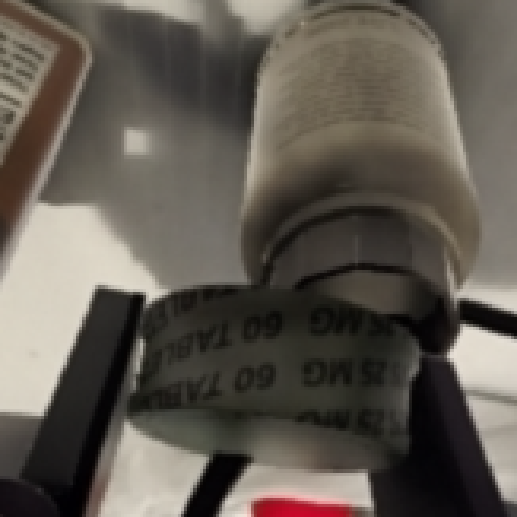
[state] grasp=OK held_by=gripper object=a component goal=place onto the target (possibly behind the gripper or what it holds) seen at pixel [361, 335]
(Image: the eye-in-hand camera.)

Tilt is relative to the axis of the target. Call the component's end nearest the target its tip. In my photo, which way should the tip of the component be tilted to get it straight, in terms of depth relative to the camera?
Away from the camera
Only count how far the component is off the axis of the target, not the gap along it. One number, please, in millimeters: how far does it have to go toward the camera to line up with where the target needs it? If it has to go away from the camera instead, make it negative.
-15.8 mm
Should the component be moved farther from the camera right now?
Yes
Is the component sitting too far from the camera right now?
No
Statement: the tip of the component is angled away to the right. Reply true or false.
true
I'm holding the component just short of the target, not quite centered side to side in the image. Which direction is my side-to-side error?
Leftward.
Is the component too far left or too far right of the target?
left
